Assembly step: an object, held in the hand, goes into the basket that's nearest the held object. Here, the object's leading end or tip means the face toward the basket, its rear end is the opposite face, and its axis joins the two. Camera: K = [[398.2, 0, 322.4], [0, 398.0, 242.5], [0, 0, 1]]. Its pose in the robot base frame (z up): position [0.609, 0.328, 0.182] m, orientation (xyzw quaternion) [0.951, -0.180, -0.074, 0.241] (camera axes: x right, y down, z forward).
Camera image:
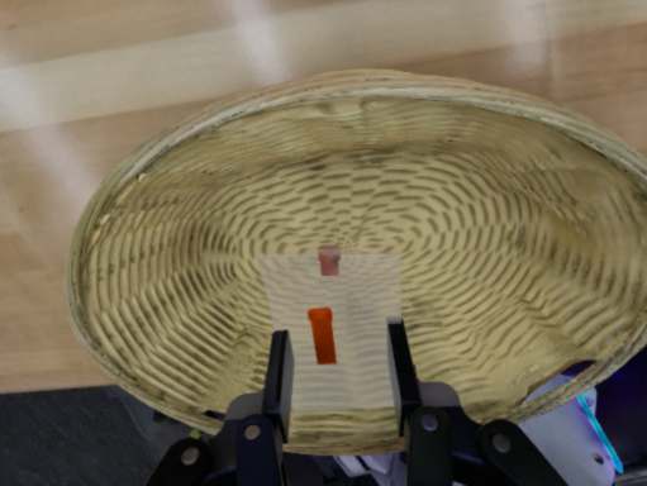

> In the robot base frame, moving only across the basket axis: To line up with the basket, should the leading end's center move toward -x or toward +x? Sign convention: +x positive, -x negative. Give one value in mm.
7.9
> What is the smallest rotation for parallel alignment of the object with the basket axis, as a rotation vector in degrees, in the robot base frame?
[-5, 1, 0]
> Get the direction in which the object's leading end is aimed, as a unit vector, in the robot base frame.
[0.02, 0.08, -1.00]
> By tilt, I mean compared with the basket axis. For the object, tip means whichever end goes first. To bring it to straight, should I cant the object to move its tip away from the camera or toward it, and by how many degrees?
Tip away from the camera, 5°
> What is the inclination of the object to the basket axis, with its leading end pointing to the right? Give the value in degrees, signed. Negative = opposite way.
-1
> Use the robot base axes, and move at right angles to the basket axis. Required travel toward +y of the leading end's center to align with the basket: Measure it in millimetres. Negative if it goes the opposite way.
9.8
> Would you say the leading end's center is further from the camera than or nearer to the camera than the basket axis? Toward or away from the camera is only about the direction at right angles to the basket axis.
further
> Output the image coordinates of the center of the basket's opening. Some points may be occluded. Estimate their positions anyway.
[348, 311]
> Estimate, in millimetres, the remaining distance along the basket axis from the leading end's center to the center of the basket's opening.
3.9 mm
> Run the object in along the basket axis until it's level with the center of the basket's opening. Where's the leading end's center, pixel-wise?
[339, 334]
